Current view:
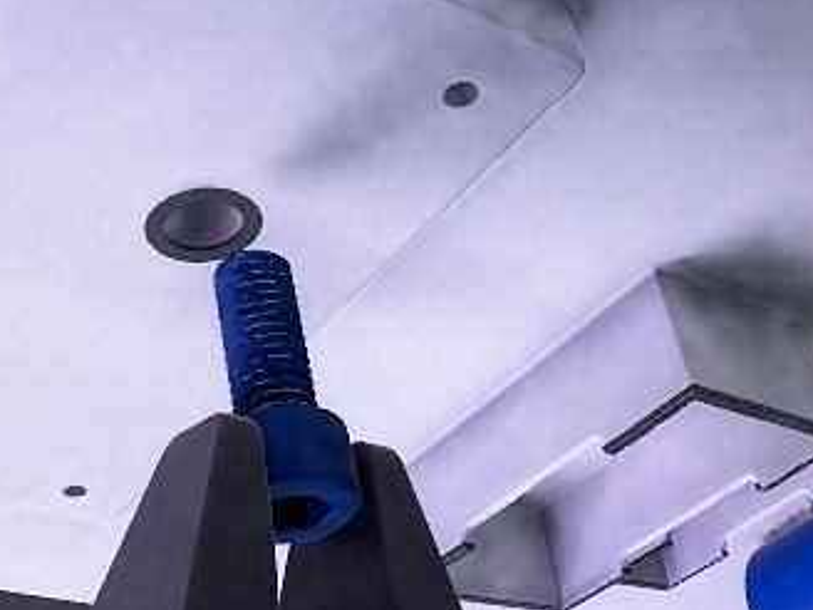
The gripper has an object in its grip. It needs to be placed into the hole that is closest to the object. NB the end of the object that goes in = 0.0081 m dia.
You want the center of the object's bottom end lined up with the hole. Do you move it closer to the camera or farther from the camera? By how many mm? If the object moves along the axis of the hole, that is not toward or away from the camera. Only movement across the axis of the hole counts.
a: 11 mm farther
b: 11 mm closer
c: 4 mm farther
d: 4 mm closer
c
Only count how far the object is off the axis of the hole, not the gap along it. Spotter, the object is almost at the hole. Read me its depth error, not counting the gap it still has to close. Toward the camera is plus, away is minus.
+4 mm
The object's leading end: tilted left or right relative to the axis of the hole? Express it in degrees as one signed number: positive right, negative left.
-2
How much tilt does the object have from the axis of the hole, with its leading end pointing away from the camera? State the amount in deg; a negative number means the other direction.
2
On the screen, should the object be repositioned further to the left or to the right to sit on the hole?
It should be repositioned further to the left.
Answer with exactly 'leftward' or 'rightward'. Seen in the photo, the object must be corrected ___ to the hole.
leftward
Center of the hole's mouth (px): (203, 226)
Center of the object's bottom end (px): (251, 271)
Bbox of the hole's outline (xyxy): [163, 200, 243, 251]
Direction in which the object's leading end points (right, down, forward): [-0.13, -0.79, 0.60]
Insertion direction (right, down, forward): [-0.11, -0.81, 0.58]
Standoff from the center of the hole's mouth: 10 mm
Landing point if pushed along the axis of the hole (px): (241, 196)
